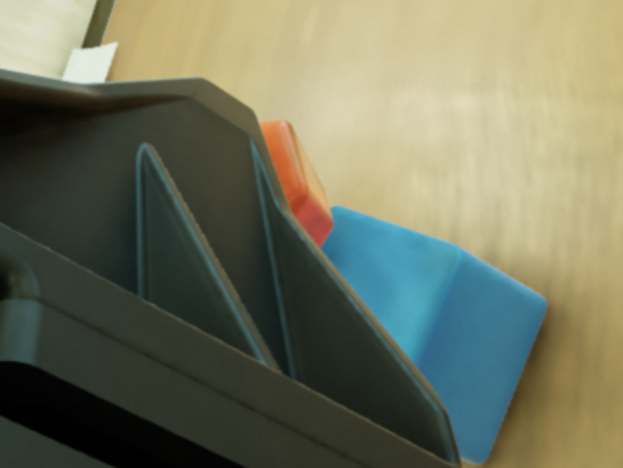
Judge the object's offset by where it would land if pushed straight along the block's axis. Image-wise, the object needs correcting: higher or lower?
Lower
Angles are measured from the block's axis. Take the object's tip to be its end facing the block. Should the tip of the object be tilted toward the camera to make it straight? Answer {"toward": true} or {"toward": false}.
{"toward": false}
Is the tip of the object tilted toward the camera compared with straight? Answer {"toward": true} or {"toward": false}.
{"toward": true}
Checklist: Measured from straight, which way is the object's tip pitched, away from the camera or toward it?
The tip is pitched 5° toward the camera.
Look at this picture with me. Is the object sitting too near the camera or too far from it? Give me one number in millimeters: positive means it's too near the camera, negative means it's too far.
-12.2 mm
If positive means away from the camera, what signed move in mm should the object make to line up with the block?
-12.2 mm
